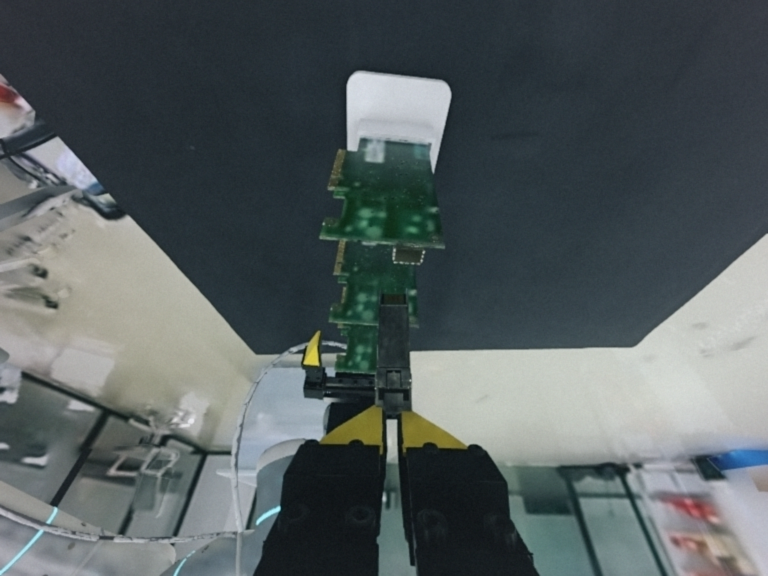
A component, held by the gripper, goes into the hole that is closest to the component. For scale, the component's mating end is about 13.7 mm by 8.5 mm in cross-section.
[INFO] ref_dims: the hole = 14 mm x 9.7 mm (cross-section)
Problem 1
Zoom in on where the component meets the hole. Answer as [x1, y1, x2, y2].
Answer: [310, 210, 490, 390]
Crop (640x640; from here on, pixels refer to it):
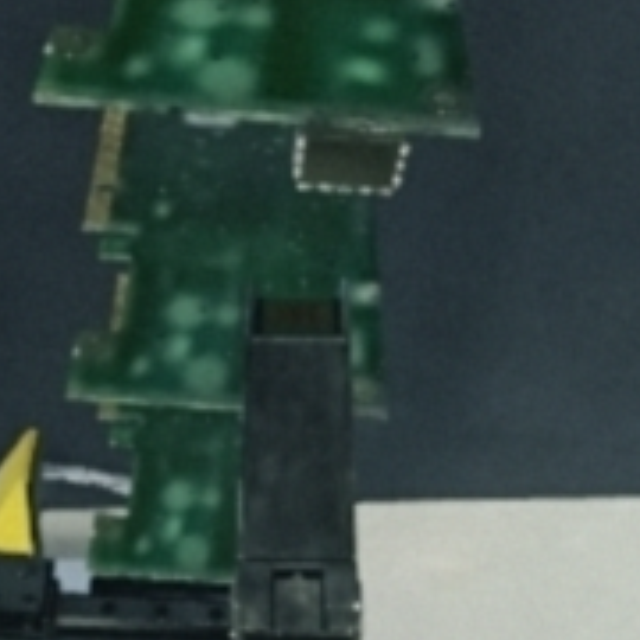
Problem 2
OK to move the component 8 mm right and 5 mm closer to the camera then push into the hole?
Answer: No. Tilt the component's rear end 3 deg closer to the camera, pivoting on its leading end. Twist it 7 deg clockwise, as seen from its rear end. Then make that move, and guide it straight in.
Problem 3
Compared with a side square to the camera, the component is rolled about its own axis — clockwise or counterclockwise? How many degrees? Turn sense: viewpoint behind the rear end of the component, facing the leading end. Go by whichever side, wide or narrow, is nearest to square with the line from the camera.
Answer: Counterclockwise, 1 deg
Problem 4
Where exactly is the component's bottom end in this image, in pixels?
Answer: (298, 292)
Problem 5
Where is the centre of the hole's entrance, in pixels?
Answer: (349, 163)
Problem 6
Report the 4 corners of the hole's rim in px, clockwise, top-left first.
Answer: (305, 134), (403, 142), (391, 191), (298, 184)
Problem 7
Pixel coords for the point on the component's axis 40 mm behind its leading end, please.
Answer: (298, 577)
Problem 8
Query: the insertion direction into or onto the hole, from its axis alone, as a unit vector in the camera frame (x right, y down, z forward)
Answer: [0.03, -0.76, 0.65]
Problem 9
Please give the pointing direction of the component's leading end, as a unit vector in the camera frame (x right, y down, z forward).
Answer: [0.02, -0.79, 0.61]
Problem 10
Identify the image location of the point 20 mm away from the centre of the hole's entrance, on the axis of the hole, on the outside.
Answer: (353, 267)
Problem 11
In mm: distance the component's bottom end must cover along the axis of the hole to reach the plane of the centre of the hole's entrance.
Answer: 20 mm
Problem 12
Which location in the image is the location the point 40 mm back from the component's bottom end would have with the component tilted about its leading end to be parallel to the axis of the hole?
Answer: (296, 569)
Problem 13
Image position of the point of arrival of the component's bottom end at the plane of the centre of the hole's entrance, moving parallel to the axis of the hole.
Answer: (299, 190)
